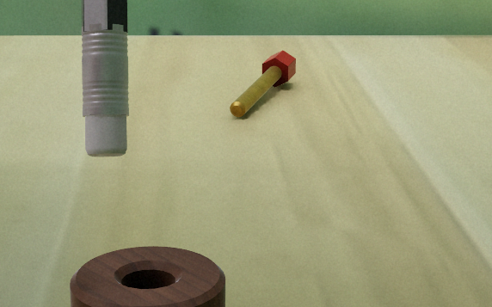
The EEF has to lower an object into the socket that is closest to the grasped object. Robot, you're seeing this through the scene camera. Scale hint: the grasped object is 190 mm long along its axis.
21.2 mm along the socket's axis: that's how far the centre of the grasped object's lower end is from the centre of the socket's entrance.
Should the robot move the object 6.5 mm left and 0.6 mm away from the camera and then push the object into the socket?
No. That move goes the wrong way. Tilt the object's upper end 20° towards the camera, pivoting on its bottom. Move the object 6.5 mm right and 0.6 mm away from the camera. Then push it straight in.

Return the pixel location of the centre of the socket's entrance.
(148,274)

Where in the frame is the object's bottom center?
(106,156)

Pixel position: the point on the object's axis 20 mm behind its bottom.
(104,33)

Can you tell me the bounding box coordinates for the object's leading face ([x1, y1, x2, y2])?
[85, 155, 127, 157]

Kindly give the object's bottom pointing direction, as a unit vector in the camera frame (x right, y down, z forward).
[0.03, 1.00, -0.08]

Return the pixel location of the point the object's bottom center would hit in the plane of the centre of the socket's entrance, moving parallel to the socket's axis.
(109,277)

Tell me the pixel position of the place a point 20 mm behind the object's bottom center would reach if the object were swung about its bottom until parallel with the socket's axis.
(103,34)
